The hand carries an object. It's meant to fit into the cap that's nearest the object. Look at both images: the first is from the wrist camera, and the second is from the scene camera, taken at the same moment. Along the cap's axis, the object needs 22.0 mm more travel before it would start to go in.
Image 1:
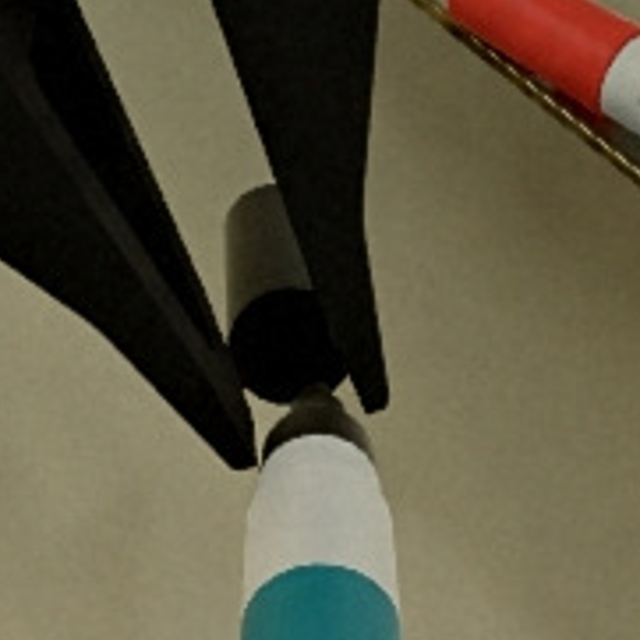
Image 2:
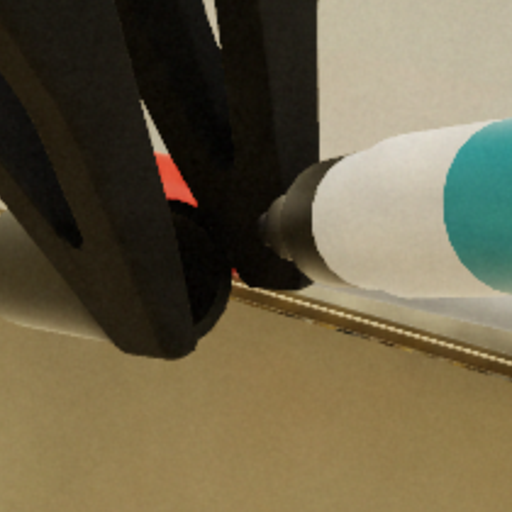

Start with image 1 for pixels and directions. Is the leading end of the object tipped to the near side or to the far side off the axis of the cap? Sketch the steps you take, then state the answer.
If it were straight, the object would be seen about 28° from end-on
It's seen about 24° from end-on
Its back end leans 28 - 24 = 4° to the near side, so its leading end points to the far side
Answer: far side
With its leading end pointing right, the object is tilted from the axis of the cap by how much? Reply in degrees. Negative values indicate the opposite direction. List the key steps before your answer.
Leading end at (317,388)
50 mm back along its center line: (320,598)
If it were straight, that would be at (356,622)
The difference has a component of 31.6 px left
At about 9.82 px/mm, that's 31.6 / 9.82 = 3.2 mm
Its back end leans asin(3.2 / 50) = 4° that way, so its leading end points right
Answer: +4
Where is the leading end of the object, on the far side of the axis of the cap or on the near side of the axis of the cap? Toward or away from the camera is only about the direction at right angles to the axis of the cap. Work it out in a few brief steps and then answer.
Image 1: leading end at (317,388), cap at (292,348)
Image 2: leading end at (265,229), cap at (164,274)
Let g be the gap along the axis, d the offset away from image 1's camera, and s the offset to the right in image 1
s ≈ 2.4 mm
In image 1 it looks 5.3 mm out along the axis: 0.45 g + 0.89 d - 0.01 s = 5.3
In image 2 it looks -5.7 mm across the axis (down is positive): 0.96 d - 0.28 s = -5.7
Solving: g = 22.2 mm, d = -5.2 mm
Answer: near side
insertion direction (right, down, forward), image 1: [-0.12, -0.64, 0.76]
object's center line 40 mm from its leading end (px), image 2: (435,214)
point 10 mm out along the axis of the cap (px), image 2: (203,278)
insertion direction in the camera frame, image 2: [-0.45, 0.03, 0.89]
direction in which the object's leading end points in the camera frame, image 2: [-0.38, 0.08, 0.92]
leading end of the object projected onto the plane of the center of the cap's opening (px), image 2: (175,226)
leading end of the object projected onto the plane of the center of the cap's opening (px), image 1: (304,310)
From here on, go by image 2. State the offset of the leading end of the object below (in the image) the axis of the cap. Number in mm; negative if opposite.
-5.7
